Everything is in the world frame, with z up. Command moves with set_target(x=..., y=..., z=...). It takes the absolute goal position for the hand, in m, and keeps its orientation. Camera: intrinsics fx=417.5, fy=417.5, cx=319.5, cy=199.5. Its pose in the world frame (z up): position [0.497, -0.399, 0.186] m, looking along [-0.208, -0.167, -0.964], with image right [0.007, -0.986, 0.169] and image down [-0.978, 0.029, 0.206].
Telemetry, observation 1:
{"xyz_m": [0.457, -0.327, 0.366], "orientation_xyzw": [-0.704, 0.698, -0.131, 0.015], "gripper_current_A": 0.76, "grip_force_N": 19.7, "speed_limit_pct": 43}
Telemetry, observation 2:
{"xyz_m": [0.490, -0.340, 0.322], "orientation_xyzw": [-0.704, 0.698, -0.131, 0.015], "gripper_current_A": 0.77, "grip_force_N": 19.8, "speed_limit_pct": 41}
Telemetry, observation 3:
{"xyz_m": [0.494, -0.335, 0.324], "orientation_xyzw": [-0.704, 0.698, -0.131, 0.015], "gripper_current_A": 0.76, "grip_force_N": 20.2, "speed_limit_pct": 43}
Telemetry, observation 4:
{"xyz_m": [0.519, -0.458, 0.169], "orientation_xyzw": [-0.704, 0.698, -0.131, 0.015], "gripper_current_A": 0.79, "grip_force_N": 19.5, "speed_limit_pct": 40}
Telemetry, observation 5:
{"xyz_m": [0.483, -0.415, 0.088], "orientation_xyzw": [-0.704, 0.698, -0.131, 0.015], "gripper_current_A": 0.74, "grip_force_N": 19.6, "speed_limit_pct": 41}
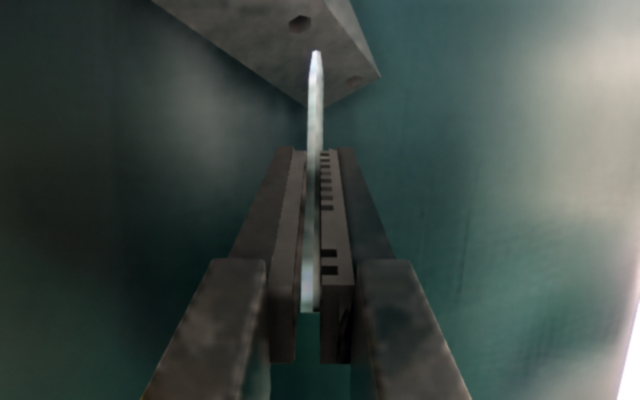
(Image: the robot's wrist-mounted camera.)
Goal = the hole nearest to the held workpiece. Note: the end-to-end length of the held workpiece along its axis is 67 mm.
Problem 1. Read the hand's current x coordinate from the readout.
0.483 m
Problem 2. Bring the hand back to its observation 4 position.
set_target(x=0.519, y=-0.458, z=0.169)
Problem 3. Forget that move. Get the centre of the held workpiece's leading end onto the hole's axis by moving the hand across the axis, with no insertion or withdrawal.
set_target(x=0.483, y=-0.413, z=0.088)
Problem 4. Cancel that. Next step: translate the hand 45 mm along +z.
set_target(x=0.483, y=-0.415, z=0.133)
